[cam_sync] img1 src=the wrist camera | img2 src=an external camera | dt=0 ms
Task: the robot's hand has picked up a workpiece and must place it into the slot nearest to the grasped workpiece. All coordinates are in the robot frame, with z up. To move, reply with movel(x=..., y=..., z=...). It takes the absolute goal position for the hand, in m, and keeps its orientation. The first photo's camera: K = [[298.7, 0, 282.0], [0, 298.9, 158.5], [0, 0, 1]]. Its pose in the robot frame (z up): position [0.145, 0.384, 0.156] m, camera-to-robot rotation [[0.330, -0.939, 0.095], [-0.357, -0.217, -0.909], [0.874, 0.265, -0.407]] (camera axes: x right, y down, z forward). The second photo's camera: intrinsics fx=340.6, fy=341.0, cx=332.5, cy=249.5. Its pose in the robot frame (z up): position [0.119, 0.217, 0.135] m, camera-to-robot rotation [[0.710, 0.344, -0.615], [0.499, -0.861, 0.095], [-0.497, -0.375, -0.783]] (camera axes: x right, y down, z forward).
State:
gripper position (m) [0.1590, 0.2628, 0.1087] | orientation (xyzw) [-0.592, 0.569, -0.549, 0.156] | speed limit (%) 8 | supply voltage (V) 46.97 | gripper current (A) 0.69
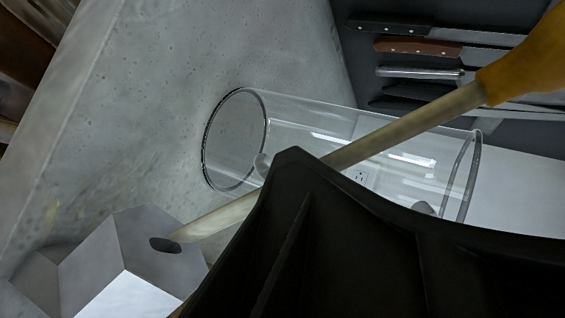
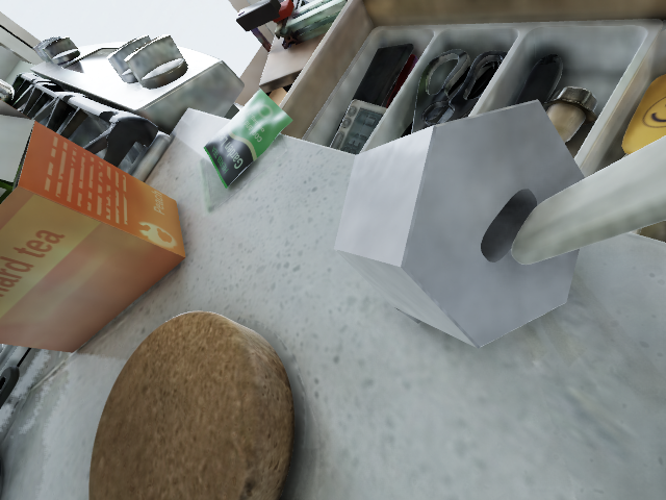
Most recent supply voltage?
46.97 V
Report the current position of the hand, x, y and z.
[0.1590, 0.2628, 0.1087]
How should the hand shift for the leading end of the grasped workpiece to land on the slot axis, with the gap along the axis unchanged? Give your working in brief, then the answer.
Now at [0.1590, 0.2628, 0.1087]
Move by [0.0006, 0.0031, -0.0010]
x: 0.1590 + 0.0006 = 0.1596
y: 0.2628 + 0.0031 = 0.2659
z: 0.1087 - 0.0010 = 0.1077
Answer: movel(x=0.1596, y=0.2659, z=0.1077)
